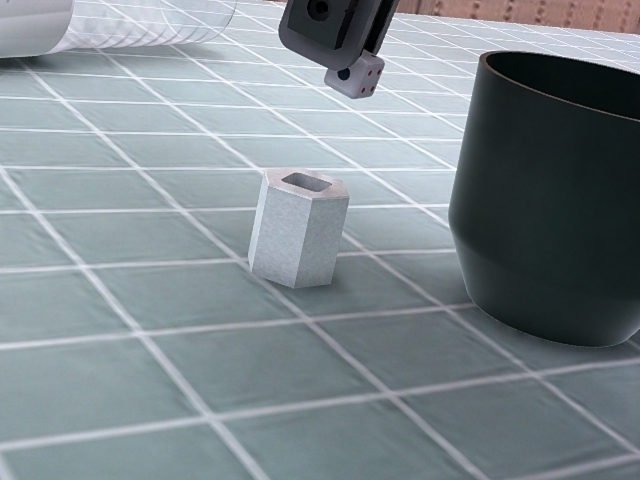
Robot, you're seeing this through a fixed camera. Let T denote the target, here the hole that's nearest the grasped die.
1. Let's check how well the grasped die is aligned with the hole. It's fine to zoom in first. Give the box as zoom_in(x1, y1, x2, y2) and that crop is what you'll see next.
zoom_in(200, 10, 460, 270)
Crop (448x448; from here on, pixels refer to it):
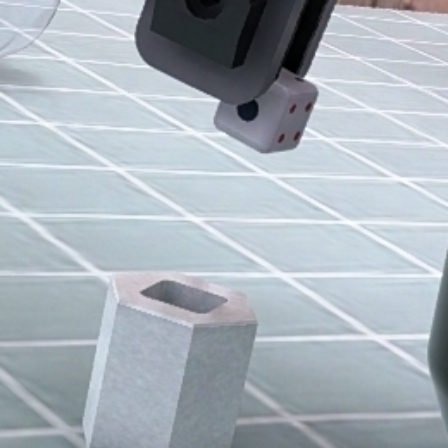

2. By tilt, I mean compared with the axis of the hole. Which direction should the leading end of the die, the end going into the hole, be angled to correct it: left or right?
right

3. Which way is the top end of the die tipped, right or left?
It's tipped right.

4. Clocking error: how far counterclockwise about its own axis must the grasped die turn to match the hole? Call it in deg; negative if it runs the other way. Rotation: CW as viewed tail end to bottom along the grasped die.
+10

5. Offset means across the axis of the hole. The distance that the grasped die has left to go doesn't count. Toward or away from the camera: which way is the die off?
Toward the camera

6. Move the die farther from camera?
Yes

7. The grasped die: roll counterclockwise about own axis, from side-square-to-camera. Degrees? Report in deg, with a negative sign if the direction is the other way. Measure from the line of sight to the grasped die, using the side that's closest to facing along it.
-26

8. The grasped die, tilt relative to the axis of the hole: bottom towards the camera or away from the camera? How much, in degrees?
Away, 3 degrees
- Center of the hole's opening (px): [184, 296]
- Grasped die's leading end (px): [253, 139]
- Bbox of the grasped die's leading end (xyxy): [206, 121, 298, 158]
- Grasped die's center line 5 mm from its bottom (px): [264, 110]
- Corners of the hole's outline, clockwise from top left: [135, 293], [165, 278], [231, 299], [203, 315]
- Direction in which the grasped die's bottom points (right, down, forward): [-0.34, 0.85, 0.40]
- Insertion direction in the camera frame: [-0.20, 0.92, 0.35]
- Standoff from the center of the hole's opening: 28.6 mm
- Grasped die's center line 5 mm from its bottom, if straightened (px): [259, 108]
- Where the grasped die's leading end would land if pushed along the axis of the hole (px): [216, 309]
